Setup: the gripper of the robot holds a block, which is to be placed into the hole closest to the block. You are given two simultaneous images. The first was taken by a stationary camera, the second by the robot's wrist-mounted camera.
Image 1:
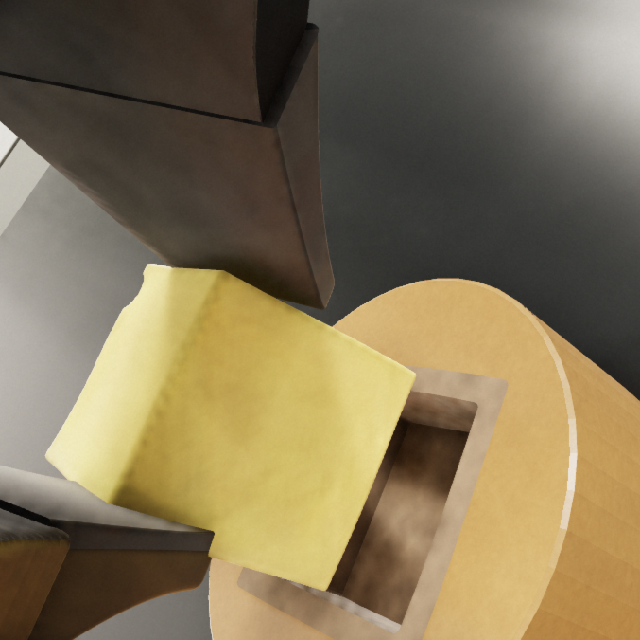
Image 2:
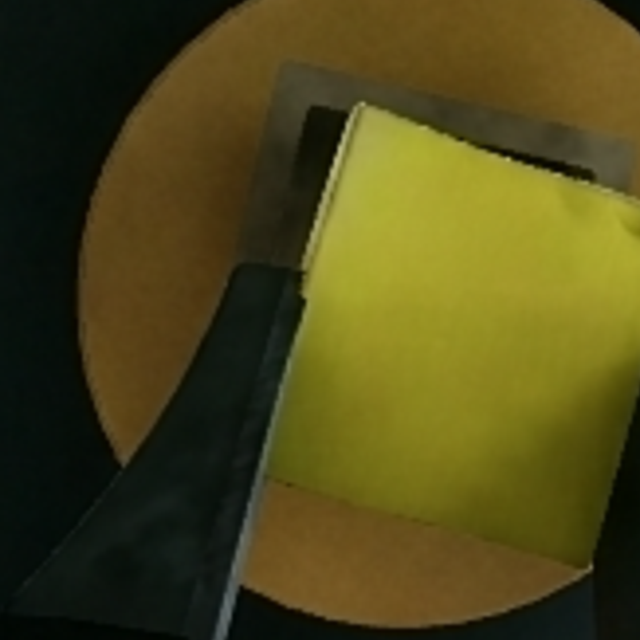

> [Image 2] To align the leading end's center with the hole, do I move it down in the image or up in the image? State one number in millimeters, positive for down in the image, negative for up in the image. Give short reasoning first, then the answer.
Leading end at (446, 301), hole at (421, 287)
Gap along the axis ≈ 10.6 mm
Pushed straight in, it lands at (439, 282)
Its miss has a component of 5.0 px up in the image
Scale that way ≈ 8.38 px/mm
Offset = 5.0 / 8.38 = 0.6 mm
Final answer: 0.6
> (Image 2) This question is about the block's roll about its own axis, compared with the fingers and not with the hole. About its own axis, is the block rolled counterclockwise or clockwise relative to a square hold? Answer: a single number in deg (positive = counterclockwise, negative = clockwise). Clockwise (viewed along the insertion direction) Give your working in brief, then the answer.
Across its leading end, its midline runs from (400, 453) to (489, 154)
Square in the fingers, that would run from (417, 457) to (473, 150)
So it's rolled about 6° clockwise
Final answer: -6
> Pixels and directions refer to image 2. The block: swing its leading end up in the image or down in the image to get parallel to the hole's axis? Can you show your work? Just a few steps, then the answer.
Leading end at (446, 301)
30 mm back along its center line: (468, 336)
If it were straight, that would be at (469, 372)
The difference has a component of 35.7 px up in the image
At about 10.58 px/mm, that's 35.7 / 10.58 = 3.4 mm
Its tail end leans asin(3.4 / 30) = 7° that way, so its leading end points down in the image
Final answer: up
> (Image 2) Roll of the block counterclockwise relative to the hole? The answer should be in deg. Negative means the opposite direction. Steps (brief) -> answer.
Across its leading end, its midline runs from (400, 453) to (489, 154)
Matched to the hole, that would run from (413, 457) to (477, 151)
So it's rolled about 5° clockwise
Final answer: -5
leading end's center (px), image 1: (319, 455)
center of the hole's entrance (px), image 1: (364, 489)
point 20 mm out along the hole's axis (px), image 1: (274, 447)
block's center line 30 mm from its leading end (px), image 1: (153, 384)
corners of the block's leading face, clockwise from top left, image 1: (312, 348), (422, 372), (328, 595), (232, 527)
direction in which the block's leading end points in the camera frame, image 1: [0.72, 0.44, 0.53]
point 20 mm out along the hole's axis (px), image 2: (432, 327)
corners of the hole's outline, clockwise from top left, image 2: (306, 104), (600, 165), (535, 469), (236, 414)
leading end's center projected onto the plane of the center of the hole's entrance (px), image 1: (364, 477)
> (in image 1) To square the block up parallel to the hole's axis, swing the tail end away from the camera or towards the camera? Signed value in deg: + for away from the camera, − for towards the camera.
-6
